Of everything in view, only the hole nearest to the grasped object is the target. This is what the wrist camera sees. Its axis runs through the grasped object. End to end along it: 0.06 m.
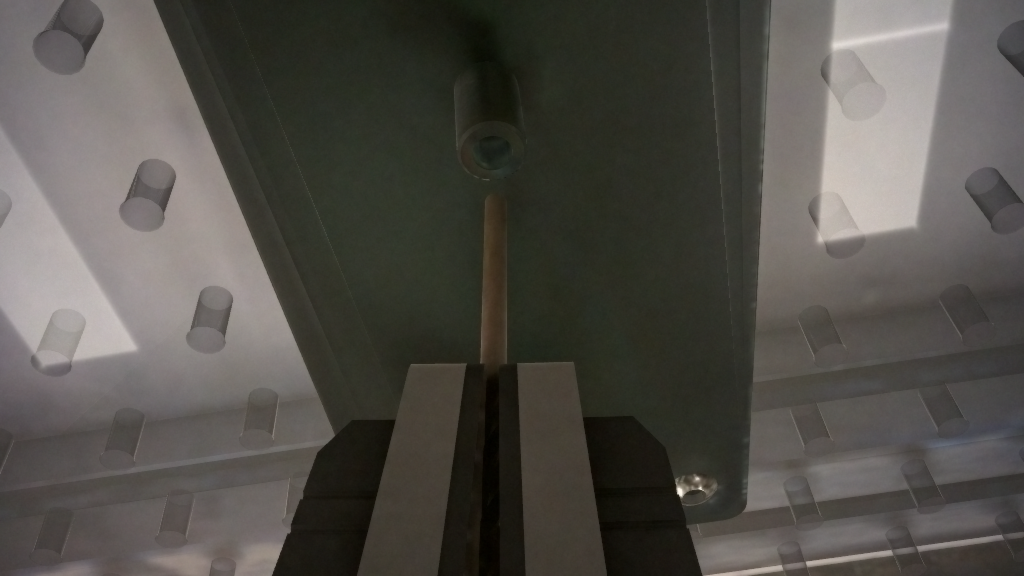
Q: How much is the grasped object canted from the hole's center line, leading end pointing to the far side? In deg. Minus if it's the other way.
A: 0

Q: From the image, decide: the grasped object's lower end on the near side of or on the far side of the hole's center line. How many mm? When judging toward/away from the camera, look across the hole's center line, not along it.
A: 5.1 mm to the far side

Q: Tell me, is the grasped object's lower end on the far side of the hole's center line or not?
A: Yes
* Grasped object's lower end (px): [495, 200]
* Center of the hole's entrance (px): [492, 153]
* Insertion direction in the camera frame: [-0.07, -0.66, 0.75]
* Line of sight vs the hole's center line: 34 degrees
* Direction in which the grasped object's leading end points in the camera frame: [0.00, -0.67, 0.74]
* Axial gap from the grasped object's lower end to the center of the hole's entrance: 2.0 mm
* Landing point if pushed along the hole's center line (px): [494, 190]
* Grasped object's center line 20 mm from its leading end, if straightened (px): [507, 320]
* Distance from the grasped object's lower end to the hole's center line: 5.1 mm
